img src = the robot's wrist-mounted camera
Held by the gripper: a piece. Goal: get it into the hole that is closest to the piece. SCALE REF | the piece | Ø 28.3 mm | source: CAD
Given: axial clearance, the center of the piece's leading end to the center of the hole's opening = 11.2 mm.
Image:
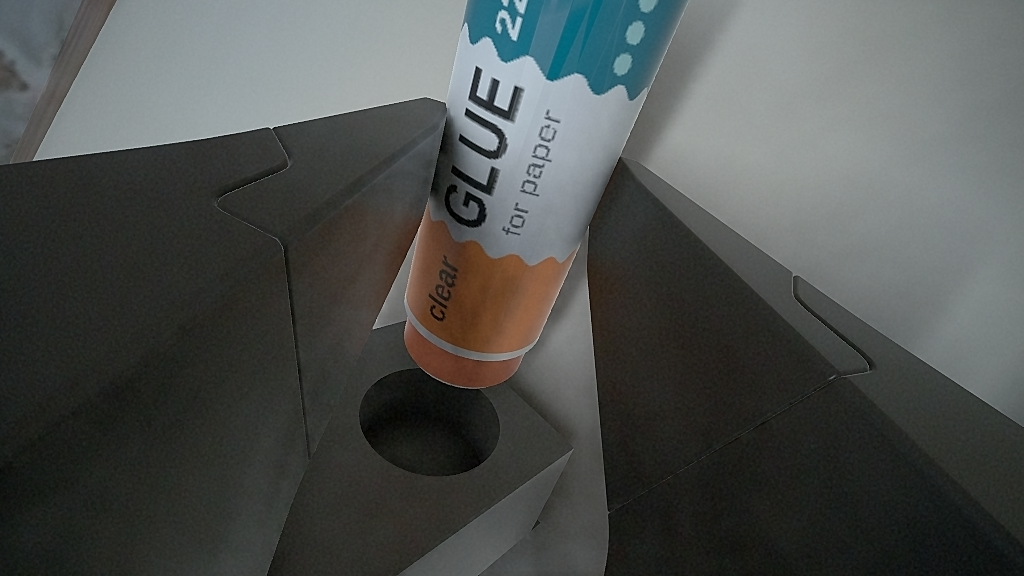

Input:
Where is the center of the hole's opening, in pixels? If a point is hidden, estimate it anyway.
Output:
(432, 415)
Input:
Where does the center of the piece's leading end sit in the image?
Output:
(462, 349)
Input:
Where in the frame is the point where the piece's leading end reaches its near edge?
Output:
(450, 388)
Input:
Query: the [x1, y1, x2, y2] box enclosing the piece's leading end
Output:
[407, 312, 513, 391]
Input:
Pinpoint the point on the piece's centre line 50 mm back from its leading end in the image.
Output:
(534, 126)
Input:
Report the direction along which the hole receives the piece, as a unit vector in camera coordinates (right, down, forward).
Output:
[-0.29, 0.83, 0.48]
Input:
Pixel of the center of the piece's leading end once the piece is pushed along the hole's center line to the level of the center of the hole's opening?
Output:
(450, 386)
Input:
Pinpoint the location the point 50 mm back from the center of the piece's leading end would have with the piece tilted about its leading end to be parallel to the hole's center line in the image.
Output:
(533, 118)
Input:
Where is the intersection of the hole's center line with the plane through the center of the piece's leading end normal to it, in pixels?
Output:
(444, 376)
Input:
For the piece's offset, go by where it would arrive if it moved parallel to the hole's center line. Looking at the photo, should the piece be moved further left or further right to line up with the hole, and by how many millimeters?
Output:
Further left, 2 mm
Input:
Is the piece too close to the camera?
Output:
No.
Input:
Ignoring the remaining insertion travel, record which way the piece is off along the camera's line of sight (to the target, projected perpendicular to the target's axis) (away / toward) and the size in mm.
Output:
Away, 10 mm
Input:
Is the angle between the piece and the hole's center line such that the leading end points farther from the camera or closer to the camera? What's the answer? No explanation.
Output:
Farther
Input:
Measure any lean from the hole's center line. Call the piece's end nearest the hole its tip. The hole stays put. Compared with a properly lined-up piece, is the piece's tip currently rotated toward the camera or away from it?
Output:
The tip is rotated 6° away from the camera.
